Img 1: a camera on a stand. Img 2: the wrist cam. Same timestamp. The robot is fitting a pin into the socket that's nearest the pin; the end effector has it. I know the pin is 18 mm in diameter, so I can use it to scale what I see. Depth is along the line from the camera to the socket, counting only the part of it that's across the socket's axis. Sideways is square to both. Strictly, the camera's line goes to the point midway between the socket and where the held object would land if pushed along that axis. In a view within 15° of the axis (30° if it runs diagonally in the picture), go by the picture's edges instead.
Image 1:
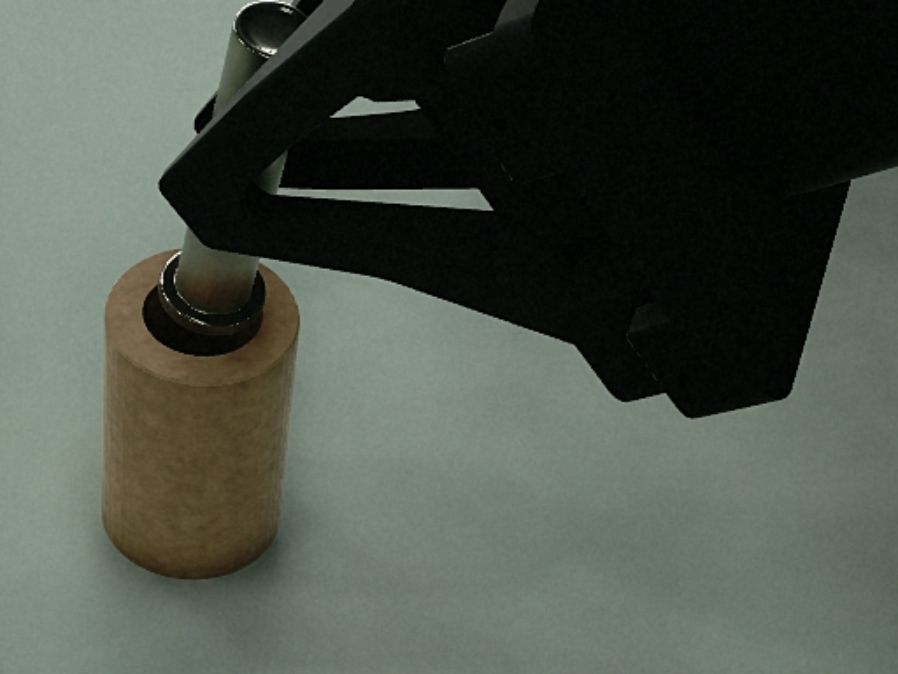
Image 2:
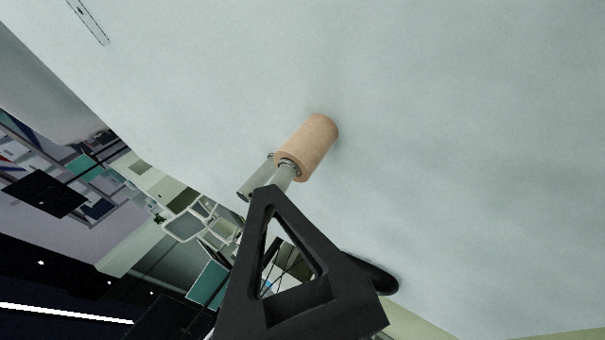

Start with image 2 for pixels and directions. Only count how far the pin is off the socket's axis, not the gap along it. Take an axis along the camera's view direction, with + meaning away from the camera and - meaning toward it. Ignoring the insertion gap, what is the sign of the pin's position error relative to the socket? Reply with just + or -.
-
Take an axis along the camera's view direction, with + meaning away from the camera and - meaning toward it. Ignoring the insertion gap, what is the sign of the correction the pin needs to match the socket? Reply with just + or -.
+
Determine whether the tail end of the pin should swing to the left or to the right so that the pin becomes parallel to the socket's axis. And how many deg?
8° left
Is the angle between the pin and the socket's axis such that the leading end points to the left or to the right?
Left
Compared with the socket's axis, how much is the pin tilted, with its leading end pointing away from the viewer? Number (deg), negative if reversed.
0
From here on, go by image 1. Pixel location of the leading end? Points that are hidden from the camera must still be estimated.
(210, 295)
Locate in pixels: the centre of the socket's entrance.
(202, 313)
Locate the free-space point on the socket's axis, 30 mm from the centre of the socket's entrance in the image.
(210, 179)
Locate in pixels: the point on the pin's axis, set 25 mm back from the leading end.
(234, 196)
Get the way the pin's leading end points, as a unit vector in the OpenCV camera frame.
[-0.23, 0.62, 0.75]
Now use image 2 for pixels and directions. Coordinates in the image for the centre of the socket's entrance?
(290, 167)
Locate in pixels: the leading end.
(289, 166)
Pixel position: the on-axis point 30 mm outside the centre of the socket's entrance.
(265, 197)
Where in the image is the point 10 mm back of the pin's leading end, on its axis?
(283, 177)
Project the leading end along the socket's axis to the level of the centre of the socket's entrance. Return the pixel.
(290, 165)
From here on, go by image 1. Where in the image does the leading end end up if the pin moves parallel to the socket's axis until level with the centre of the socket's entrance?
(210, 301)
